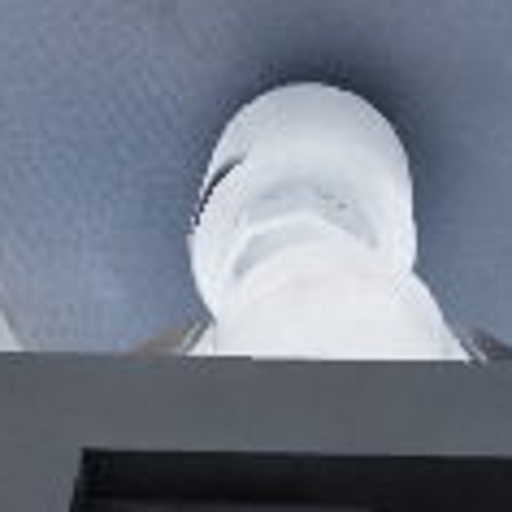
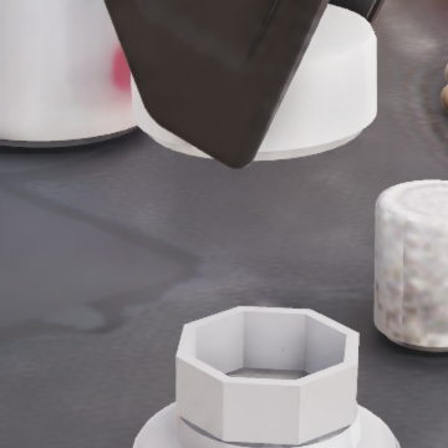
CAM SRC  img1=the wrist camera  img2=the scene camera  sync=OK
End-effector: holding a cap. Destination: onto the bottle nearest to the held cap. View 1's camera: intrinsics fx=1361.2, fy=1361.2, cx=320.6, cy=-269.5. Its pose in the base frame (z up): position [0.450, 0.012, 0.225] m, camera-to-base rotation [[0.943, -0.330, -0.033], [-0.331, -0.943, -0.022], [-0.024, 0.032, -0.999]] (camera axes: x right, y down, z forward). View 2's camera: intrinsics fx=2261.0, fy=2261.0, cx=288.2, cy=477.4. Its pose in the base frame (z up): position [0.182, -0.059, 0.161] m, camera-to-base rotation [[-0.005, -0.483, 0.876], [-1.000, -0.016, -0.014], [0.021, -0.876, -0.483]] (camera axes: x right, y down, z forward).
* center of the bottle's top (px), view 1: (296, 292)
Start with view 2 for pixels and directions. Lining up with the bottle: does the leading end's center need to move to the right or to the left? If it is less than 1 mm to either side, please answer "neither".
right
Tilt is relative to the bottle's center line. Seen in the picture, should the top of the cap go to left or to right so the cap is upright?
right
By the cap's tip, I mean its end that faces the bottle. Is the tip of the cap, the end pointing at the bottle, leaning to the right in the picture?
Yes
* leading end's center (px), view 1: (330, 356)
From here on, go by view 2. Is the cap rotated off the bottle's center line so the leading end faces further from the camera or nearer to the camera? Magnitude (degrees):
1 degree nearer
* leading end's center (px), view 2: (255, 124)
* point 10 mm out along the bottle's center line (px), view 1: (293, 328)
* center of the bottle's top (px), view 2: (268, 344)
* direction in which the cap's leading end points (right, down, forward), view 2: [0.02, 0.88, 0.47]
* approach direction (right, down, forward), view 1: [0.02, -0.03, 1.00]
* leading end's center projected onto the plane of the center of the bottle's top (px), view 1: (333, 264)
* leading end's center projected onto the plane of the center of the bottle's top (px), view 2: (252, 322)
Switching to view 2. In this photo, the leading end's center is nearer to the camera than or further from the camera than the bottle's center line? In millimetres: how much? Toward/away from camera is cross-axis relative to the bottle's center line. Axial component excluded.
5.8 mm further
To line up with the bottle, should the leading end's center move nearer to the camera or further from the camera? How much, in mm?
5.8 mm nearer
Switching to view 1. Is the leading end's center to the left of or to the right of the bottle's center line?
right
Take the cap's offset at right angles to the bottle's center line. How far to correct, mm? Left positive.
4.6 mm
